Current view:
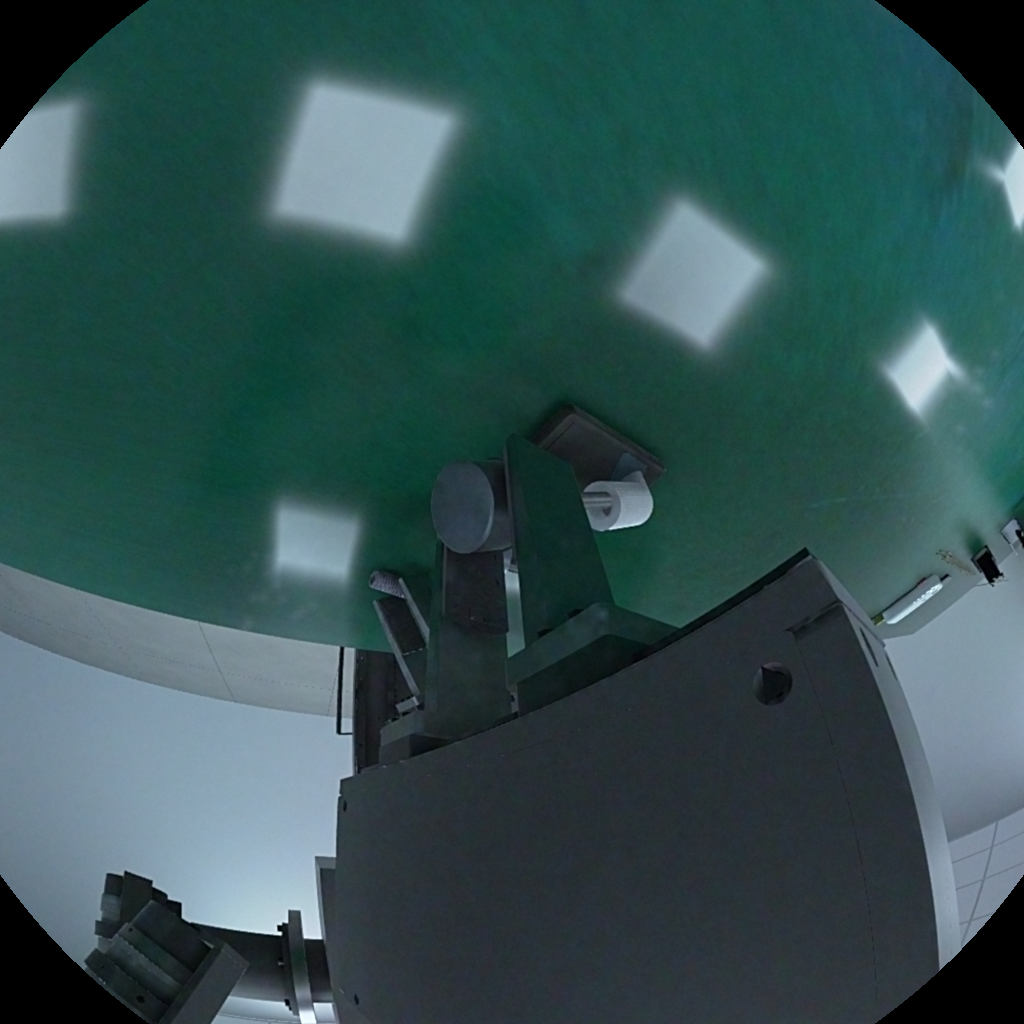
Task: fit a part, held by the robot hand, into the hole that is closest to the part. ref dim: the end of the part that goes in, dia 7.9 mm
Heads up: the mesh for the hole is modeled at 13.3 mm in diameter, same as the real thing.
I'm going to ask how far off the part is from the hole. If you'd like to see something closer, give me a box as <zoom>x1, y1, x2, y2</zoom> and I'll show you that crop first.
<zoom>550, 450, 650, 550</zoom>
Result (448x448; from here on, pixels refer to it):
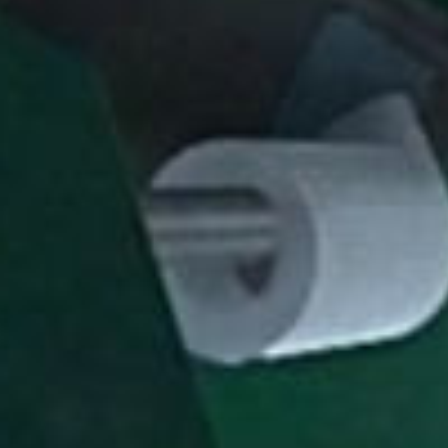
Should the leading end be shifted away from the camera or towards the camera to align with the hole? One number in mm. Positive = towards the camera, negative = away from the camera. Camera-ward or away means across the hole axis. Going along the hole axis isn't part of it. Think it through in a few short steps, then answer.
Leading end at [245, 223], hole at [222, 250]
Gap along the axis ≈ 0.4 mm
Pushed straight in, it lands at [247, 223]
Its miss has a component of 25.7 px towards the camera
Scale that way ≈ 8.08 px/mm
Offset = 25.7 / 8.08 = 3.2 mm
=> -3.2
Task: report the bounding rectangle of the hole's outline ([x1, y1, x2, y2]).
[170, 188, 277, 312]
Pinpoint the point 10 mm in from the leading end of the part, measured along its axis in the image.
[198, 226]
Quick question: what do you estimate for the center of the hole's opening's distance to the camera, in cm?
20.9 cm
